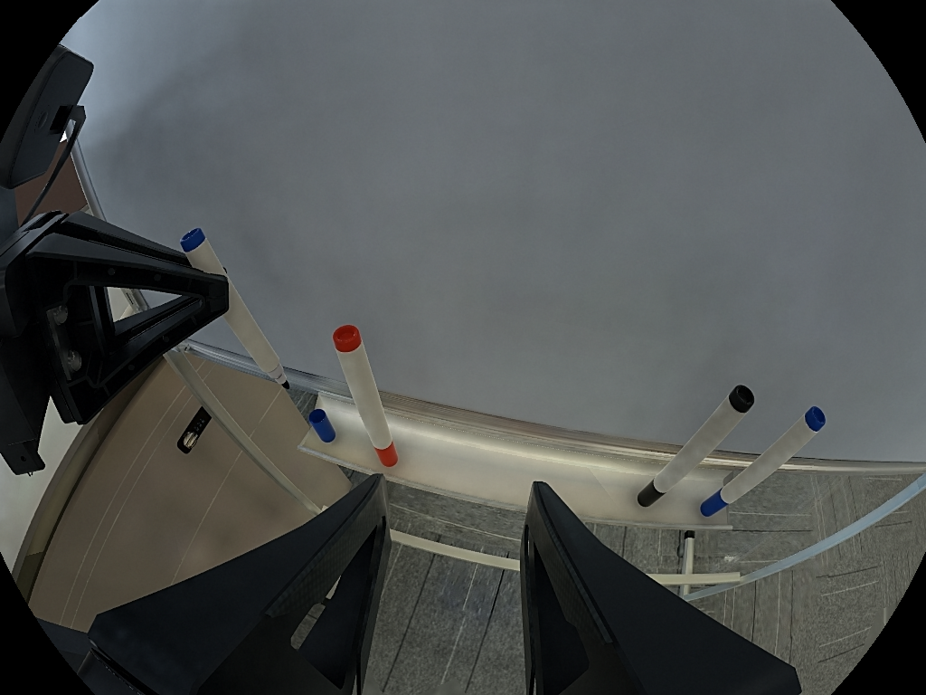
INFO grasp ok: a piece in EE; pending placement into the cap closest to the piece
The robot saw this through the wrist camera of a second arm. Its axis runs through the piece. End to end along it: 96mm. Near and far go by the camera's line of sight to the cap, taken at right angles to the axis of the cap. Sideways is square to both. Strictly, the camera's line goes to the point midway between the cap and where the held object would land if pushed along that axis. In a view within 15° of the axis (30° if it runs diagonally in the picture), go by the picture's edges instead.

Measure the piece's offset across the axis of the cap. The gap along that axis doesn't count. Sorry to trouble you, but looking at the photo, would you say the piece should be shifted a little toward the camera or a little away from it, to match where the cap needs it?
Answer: toward
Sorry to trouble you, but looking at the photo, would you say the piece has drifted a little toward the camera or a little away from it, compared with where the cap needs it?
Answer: away
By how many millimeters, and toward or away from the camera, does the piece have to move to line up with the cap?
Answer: 8.1 mm toward the camera.
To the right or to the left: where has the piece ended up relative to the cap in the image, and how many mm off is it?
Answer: To the left, 5.7 mm
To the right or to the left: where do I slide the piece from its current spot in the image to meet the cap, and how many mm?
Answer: To the right, 5.7 mm
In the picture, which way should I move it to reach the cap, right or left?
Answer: right
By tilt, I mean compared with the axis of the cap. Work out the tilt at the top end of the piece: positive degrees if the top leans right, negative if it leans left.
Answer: -5°
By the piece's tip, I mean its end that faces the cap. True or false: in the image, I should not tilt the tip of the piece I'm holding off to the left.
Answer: False
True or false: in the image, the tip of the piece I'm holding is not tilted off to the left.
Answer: True
